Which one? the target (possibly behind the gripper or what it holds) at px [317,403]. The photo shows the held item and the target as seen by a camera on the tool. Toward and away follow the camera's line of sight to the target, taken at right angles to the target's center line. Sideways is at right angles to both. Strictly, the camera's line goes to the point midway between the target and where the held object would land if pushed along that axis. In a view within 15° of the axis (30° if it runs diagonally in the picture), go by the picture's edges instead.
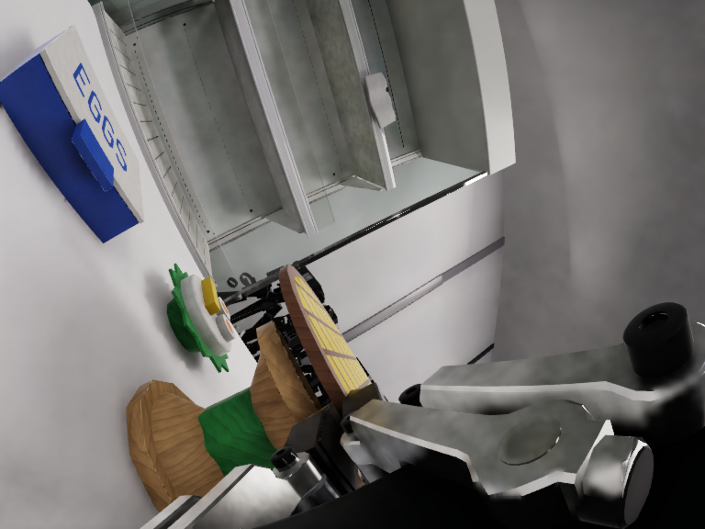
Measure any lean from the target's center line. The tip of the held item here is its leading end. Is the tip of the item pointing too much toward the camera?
No
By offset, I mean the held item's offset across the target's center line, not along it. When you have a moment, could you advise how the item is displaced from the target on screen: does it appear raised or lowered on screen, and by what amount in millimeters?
Lowered, 4.0 mm
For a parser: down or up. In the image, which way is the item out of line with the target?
down
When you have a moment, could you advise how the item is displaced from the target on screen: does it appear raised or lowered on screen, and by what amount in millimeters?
Lowered, 4.0 mm
